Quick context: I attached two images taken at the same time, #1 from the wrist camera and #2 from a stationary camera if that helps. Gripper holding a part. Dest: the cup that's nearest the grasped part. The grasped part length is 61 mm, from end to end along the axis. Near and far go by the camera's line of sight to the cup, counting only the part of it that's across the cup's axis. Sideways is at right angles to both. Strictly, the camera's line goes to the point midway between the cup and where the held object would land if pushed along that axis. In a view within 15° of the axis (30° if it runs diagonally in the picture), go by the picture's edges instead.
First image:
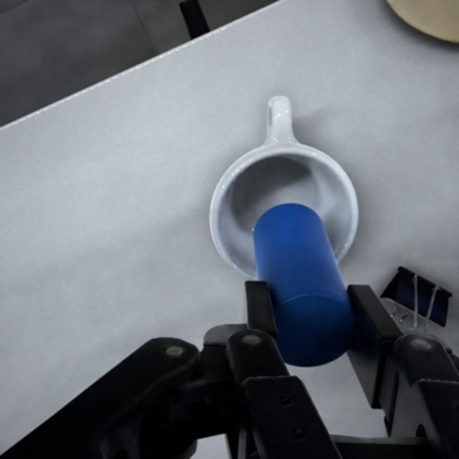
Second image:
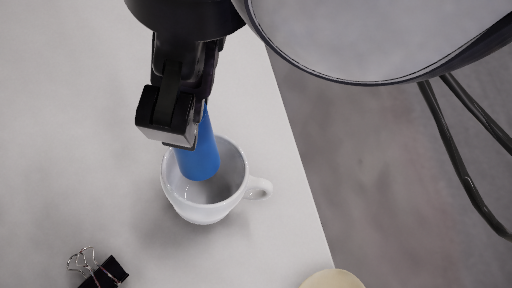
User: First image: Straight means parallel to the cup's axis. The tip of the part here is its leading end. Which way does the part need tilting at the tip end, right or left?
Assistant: Left
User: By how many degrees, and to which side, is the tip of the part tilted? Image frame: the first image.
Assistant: 7° to the right
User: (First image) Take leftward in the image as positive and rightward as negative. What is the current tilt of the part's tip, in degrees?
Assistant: -7°
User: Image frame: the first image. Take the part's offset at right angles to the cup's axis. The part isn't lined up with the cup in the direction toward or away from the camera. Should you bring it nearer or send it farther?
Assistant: Nearer
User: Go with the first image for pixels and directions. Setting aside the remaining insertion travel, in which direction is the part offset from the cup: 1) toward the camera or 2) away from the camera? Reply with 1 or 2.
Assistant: 2
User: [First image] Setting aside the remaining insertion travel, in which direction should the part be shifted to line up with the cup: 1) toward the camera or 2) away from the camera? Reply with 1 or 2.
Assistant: 1
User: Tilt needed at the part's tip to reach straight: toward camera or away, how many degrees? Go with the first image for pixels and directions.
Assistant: Away, 10°
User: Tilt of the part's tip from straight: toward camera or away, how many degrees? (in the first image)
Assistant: Toward, 10°
